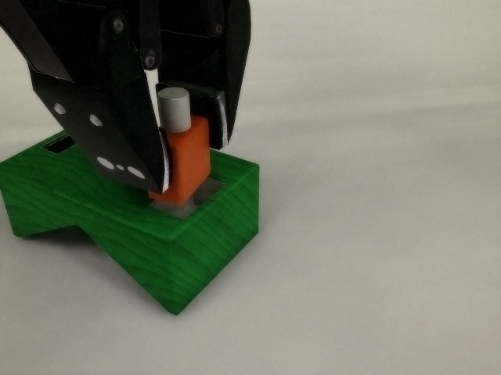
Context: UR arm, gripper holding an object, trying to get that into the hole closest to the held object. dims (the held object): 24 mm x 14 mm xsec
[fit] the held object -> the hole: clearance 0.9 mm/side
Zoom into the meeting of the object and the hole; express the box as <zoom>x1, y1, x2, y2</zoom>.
<zoom>110, 60, 310, 260</zoom>
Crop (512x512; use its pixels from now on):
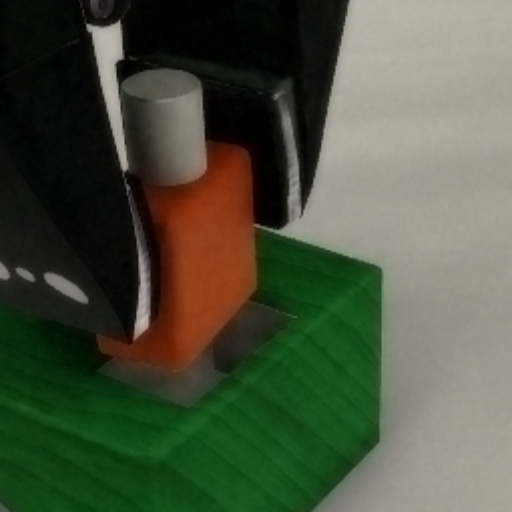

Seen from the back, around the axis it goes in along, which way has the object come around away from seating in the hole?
Counterclockwise

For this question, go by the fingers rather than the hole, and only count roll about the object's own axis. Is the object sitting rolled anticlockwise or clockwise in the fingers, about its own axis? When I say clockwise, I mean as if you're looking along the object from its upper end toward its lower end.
anticlockwise

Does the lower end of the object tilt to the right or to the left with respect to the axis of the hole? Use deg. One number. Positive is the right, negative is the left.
0

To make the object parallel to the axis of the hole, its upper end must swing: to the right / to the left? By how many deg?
0°

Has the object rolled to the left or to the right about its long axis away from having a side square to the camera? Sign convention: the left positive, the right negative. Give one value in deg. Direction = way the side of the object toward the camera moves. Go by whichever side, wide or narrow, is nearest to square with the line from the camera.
30

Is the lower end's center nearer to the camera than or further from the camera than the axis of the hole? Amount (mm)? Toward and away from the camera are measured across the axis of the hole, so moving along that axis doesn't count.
2.5 mm nearer

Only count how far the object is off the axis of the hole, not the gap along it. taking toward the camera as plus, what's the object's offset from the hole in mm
+2.5 mm

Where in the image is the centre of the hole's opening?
(199, 338)

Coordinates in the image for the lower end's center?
(180, 325)

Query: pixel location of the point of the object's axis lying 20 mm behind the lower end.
(169, 197)

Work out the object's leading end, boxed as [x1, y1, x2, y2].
[96, 276, 258, 381]

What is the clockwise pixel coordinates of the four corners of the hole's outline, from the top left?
(91, 366), (208, 280), (300, 312), (188, 405)

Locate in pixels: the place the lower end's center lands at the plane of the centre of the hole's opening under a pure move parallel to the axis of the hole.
(182, 350)
